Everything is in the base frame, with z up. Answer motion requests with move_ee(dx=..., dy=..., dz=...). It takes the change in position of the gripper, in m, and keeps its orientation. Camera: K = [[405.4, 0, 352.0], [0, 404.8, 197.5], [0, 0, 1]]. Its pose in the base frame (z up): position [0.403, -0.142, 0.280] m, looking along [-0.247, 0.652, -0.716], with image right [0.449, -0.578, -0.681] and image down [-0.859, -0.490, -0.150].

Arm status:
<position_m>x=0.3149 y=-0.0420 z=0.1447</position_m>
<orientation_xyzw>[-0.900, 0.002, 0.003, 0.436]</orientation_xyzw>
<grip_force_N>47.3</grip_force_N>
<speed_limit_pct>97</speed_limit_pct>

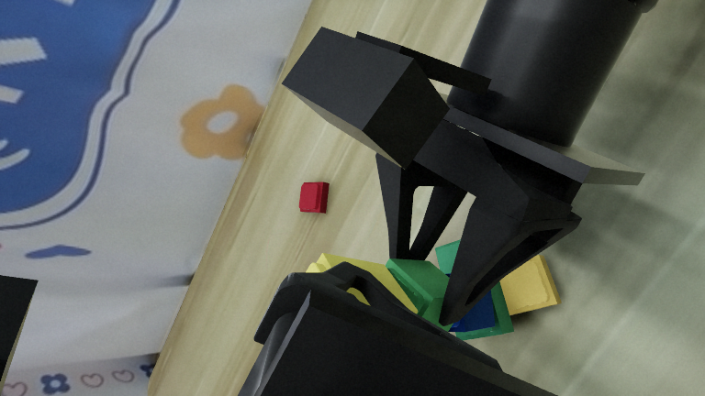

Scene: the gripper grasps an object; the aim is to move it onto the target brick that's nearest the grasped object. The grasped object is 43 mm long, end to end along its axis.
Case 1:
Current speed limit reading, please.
97%
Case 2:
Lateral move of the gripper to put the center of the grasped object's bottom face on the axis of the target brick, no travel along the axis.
move_ee(dx=0.0029, dy=0.0018, dz=0.0000)
